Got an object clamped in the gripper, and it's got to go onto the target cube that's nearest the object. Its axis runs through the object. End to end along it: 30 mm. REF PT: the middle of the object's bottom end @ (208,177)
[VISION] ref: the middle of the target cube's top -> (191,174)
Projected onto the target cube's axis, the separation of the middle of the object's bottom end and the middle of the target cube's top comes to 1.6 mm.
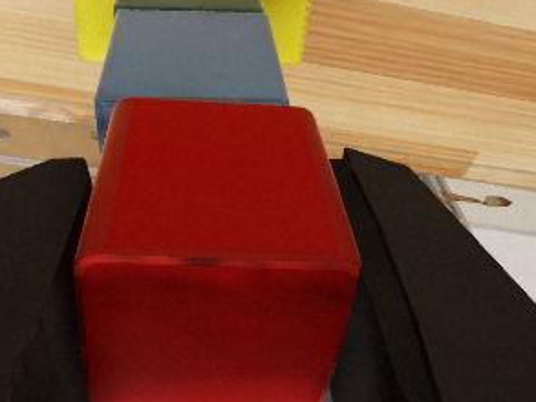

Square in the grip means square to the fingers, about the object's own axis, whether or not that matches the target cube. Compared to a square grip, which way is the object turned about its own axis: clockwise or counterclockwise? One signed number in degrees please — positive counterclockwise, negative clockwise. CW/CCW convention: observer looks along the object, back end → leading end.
-6

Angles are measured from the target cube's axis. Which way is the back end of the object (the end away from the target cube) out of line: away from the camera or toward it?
Toward it

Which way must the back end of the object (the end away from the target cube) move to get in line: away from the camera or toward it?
Away from the camera

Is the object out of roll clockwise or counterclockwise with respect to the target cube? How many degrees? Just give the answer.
Clockwise, 3°

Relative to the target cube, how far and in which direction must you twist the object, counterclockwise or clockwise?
Twist it 3° counterclockwise.

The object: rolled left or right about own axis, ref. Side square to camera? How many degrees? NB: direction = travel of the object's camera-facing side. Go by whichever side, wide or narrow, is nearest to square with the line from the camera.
Right, 6°

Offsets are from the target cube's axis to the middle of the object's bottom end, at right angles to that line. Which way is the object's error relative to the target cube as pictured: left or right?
Right

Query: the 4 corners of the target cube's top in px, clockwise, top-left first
(90,99), (293,102), (272,234), (107,233)

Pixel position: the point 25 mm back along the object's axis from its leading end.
(212,313)

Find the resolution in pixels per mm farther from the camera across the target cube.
4.6

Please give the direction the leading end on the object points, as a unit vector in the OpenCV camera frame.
[-0.03, -0.54, 0.84]

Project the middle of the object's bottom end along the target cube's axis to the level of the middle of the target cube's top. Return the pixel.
(208,170)
